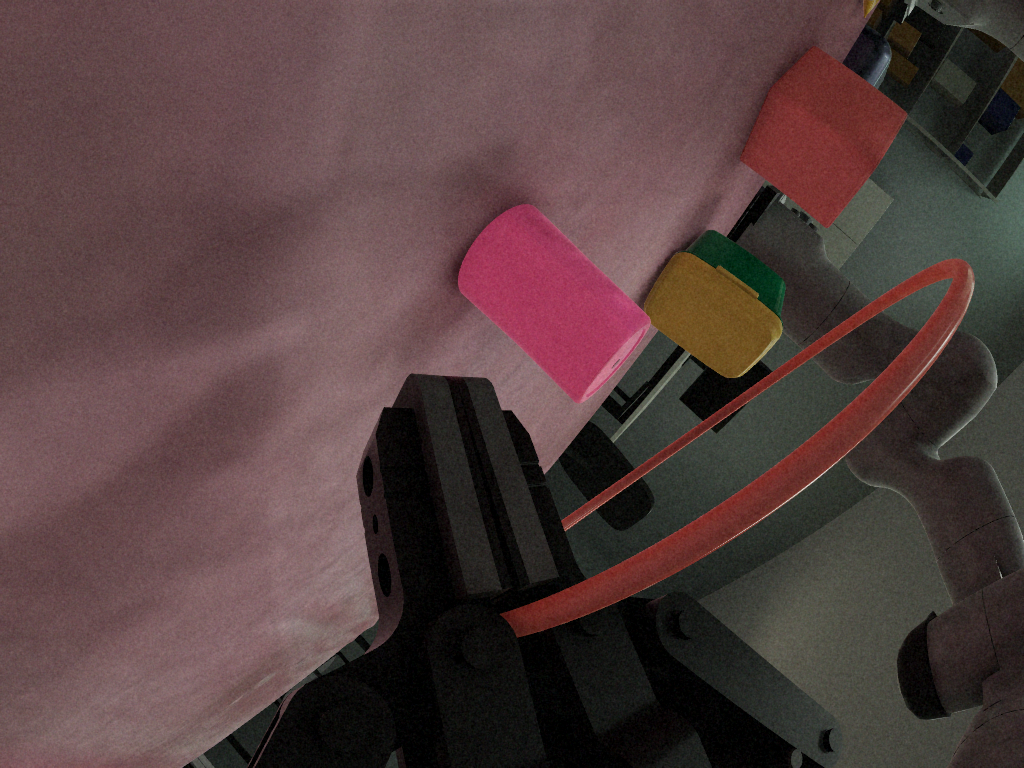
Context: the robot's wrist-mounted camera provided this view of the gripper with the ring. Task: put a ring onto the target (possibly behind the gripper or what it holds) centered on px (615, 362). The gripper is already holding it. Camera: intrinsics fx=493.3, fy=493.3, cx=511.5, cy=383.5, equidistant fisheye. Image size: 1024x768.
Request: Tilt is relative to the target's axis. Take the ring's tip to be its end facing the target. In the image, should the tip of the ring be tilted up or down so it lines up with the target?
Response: down
